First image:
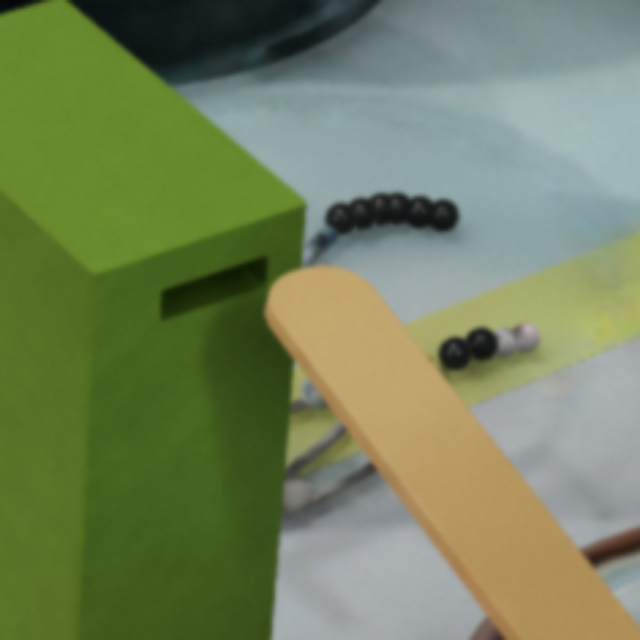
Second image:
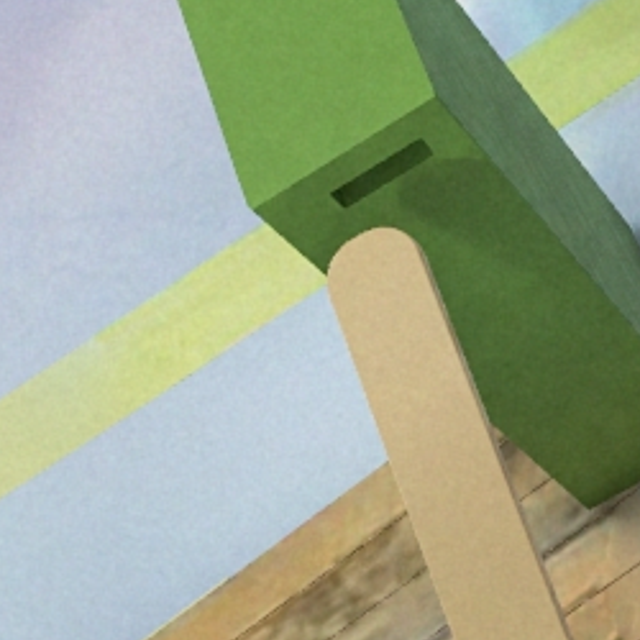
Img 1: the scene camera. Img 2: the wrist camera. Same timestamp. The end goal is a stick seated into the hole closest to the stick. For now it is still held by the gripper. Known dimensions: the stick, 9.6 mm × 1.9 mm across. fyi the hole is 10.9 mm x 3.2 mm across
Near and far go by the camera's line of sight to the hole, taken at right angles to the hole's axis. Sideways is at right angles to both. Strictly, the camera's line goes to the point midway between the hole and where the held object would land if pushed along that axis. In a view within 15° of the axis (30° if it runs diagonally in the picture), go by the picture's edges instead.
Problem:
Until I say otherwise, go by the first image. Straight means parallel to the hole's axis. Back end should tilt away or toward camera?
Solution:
toward
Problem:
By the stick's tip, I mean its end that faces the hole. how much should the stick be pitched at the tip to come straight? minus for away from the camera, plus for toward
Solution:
-6.0°
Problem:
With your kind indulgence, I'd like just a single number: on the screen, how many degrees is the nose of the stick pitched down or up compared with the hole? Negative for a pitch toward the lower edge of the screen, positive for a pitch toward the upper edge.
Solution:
+9.5°
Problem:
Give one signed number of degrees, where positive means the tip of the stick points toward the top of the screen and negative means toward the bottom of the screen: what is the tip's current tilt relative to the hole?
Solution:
9.5
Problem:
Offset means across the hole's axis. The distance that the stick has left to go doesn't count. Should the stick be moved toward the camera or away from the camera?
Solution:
away from the camera
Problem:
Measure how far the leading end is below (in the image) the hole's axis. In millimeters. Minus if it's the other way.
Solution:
-5.4
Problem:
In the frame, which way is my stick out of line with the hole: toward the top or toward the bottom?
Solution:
top
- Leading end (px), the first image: (298, 276)
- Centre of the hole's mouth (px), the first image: (214, 288)
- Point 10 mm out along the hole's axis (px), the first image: (279, 346)
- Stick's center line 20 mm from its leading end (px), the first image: (422, 438)
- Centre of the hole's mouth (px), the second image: (382, 173)
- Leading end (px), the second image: (362, 237)
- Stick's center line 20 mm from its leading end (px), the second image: (434, 427)
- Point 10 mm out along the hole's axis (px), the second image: (411, 249)
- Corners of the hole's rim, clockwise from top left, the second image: (328, 194), (420, 137), (435, 153), (344, 209)
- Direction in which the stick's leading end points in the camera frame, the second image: [-0.34, -0.90, 0.28]
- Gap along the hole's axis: 13.6 mm
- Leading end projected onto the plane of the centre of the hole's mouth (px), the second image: (323, 131)
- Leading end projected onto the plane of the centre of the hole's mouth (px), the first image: (207, 198)
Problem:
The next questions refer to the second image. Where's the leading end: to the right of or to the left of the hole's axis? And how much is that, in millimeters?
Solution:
3.9 mm left
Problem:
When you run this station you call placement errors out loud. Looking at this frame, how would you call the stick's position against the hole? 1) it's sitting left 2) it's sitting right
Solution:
1
